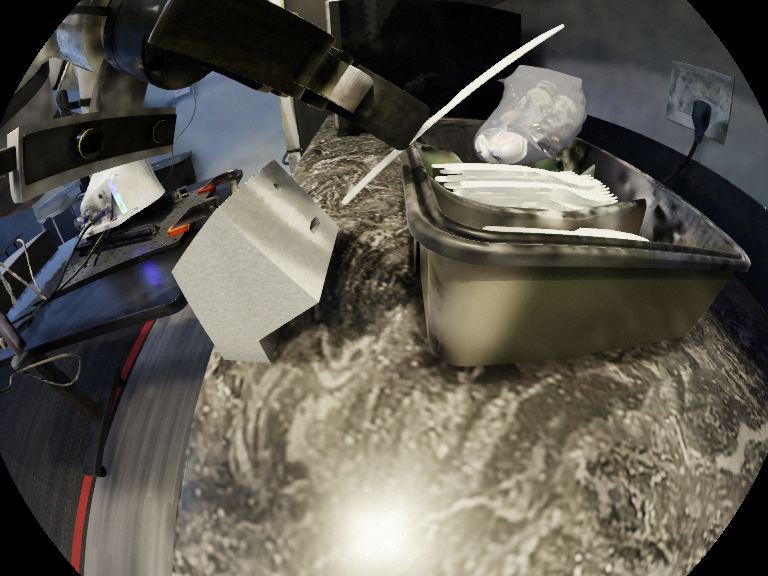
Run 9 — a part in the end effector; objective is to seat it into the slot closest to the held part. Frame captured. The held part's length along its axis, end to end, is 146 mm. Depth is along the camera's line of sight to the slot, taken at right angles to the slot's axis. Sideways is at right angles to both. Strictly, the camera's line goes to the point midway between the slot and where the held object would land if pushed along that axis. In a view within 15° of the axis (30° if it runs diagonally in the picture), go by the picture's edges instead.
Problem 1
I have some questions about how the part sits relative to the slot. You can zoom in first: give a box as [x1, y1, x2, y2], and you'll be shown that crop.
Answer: [260, 120, 410, 270]
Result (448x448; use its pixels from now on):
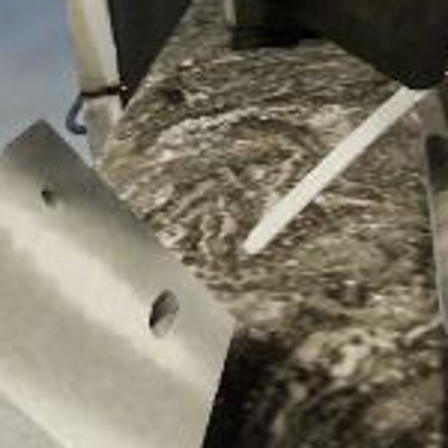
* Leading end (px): [246, 248]
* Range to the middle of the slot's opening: 14.6 cm
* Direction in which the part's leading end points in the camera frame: [-0.72, 0.61, 0.34]
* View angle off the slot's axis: 63 degrees
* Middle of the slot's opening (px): [163, 312]
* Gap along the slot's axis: 19.0 mm
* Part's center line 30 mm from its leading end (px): [384, 115]

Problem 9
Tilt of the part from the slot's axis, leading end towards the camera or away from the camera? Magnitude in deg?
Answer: Towards, 6 degrees

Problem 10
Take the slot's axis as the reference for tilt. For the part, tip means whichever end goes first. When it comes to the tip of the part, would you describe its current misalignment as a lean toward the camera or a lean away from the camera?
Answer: Toward
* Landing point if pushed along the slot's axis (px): [162, 313]

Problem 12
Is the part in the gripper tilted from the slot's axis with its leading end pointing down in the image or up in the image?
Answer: Down

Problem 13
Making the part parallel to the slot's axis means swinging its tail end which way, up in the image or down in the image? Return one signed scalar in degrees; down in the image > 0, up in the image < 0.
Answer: +8
